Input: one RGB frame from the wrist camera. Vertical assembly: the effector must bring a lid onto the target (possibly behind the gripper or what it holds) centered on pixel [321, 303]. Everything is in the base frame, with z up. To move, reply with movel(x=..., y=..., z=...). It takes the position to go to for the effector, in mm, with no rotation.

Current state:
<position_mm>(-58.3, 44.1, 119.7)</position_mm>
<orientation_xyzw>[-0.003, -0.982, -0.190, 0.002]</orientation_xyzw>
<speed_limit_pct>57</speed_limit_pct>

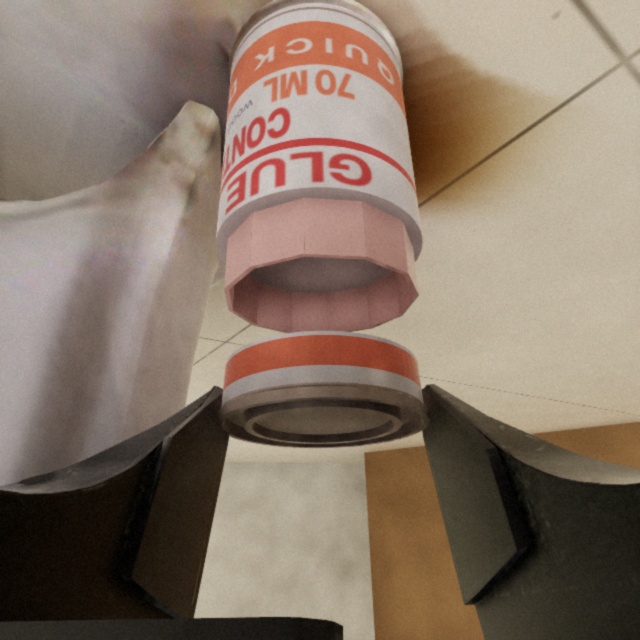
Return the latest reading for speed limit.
57%
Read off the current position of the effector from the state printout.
(-58.3, 44.1, 119.7)
